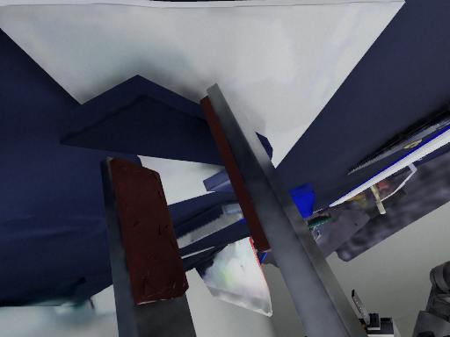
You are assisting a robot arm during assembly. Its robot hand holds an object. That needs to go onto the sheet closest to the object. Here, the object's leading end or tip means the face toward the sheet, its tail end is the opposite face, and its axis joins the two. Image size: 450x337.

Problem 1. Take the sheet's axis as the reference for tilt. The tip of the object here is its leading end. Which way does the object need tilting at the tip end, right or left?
Right
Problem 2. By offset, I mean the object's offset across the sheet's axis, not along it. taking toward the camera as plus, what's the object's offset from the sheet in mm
+8 mm
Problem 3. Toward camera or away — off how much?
8 mm toward the camera.
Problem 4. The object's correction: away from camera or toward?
Away from the camera.
